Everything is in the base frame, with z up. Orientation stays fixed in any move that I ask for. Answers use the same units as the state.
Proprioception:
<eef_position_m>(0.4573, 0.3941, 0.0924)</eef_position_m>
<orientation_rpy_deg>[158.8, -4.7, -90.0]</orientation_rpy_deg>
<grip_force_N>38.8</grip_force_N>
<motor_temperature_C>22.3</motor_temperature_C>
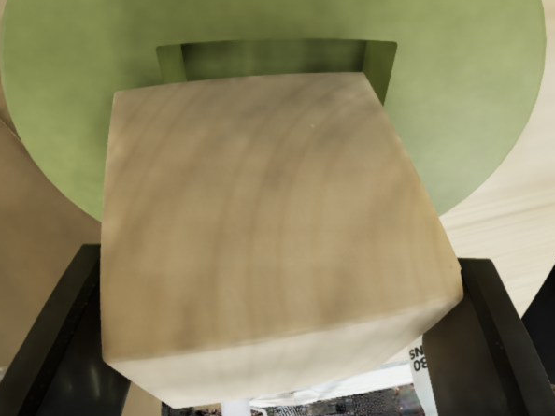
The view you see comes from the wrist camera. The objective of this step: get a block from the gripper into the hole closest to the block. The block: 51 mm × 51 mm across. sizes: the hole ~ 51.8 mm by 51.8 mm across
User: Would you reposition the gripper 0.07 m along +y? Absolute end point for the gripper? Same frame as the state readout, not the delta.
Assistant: (0.4573, 0.4641, 0.0924)
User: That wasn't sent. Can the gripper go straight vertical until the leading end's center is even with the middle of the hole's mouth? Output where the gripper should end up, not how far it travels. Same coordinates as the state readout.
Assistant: (0.4573, 0.3941, 0.0844)
